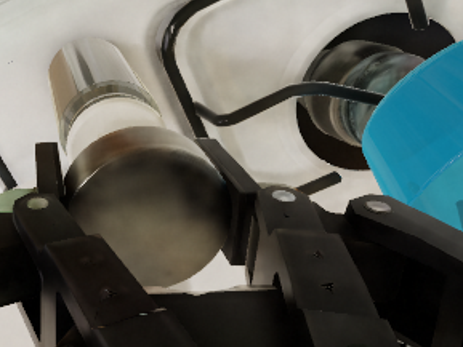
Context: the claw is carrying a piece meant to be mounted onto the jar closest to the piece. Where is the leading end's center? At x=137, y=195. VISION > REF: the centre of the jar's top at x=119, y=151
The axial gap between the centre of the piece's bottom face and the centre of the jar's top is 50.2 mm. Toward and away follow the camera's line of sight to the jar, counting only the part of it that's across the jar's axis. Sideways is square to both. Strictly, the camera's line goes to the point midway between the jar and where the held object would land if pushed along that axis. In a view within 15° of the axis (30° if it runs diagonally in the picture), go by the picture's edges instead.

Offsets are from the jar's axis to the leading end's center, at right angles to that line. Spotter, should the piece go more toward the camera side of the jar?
No
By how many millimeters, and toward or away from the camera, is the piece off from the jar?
12.0 mm toward the camera.
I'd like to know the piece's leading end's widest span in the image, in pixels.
157 px
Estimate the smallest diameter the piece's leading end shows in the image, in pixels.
133 px
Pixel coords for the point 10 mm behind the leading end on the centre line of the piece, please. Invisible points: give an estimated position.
x=145, y=215
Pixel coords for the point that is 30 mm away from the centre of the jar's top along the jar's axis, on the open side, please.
x=137, y=192
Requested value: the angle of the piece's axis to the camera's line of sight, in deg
33 degrees
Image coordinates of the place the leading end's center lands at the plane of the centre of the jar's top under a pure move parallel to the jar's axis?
x=108, y=125
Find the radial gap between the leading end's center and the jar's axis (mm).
12.0 mm
